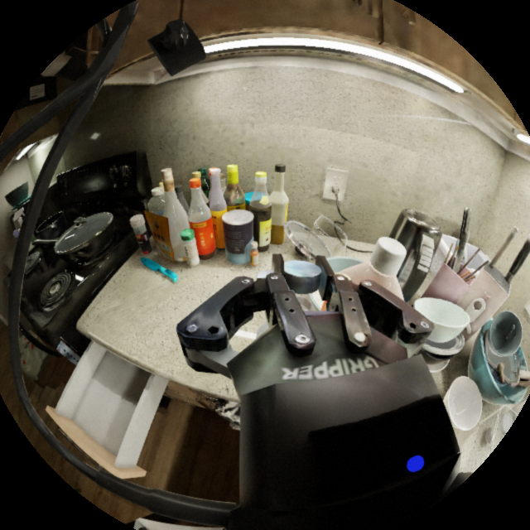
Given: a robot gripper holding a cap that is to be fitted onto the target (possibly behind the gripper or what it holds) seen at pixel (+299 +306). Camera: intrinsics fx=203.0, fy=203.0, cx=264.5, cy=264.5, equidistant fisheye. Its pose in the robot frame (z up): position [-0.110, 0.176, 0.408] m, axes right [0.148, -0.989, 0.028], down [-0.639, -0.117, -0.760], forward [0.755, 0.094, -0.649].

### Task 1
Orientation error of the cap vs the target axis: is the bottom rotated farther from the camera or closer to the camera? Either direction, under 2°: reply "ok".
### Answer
Closer
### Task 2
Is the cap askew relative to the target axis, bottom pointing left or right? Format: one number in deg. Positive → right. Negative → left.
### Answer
4
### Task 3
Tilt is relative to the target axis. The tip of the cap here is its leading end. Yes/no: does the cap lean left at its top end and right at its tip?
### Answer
yes
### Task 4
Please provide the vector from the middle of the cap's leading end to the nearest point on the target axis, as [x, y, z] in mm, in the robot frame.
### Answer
[0.0, -4.6, 0.0]
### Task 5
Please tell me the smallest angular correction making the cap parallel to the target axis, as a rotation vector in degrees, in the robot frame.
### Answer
[2, -18, 0]
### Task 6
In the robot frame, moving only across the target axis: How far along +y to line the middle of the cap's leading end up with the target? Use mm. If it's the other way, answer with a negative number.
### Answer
-5
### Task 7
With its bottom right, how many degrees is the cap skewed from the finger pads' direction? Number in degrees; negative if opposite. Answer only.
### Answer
0
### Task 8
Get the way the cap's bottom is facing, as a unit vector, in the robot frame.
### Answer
[-0.31, -0.03, -0.95]
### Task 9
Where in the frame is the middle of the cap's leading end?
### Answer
(299, 284)
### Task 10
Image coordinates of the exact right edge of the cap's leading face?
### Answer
(319, 287)
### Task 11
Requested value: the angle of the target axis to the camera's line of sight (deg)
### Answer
39
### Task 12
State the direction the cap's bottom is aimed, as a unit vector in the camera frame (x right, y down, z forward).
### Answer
[-0.05, 0.92, 0.38]
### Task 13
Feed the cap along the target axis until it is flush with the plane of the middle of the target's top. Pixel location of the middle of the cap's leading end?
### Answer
(294, 306)
